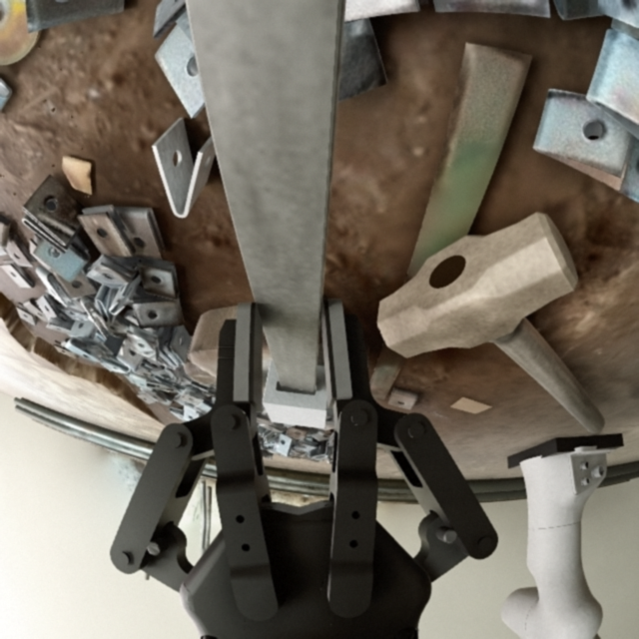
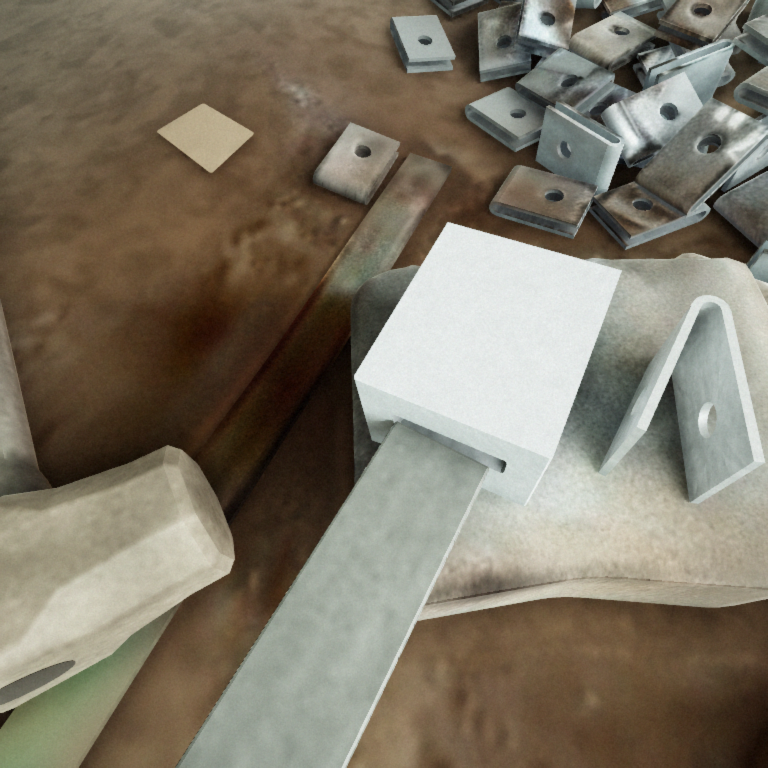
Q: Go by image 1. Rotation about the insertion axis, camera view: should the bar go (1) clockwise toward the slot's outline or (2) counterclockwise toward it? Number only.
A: 2

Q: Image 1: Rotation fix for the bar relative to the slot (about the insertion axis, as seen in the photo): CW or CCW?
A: CCW

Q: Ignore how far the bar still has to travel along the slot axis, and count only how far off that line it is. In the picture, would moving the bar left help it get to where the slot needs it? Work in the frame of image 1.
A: Yes

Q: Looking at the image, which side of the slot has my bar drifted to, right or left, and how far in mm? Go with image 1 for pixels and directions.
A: Right, 2 mm

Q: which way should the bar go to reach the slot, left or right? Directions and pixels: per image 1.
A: left

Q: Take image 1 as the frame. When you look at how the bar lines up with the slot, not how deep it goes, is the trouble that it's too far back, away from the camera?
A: Yes

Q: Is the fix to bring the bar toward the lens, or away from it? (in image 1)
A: Toward the lens, 1 mm.

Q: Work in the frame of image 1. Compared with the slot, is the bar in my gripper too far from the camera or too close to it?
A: It's too far from the camera.

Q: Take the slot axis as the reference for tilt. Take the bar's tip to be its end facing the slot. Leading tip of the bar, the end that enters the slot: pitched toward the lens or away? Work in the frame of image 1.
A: Away

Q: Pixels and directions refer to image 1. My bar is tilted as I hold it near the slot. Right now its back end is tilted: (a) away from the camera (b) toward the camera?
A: b

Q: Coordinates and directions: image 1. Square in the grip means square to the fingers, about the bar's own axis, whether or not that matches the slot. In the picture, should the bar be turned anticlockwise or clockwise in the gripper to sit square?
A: anticlockwise

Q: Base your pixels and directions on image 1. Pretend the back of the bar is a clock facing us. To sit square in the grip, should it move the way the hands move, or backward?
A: It should move backward, 14°.
